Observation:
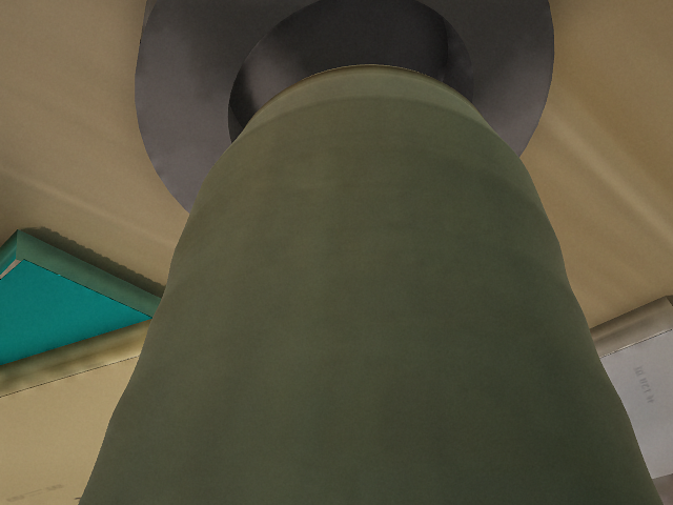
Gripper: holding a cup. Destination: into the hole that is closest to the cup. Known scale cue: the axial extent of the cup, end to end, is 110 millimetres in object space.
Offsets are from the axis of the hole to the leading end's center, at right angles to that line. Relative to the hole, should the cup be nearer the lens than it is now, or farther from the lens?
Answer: Farther

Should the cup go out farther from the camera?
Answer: Yes

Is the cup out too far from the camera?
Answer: No

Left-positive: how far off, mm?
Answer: 2.8 mm

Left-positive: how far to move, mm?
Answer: -2.8 mm

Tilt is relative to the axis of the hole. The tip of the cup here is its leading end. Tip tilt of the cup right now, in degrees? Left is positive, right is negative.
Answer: -11°
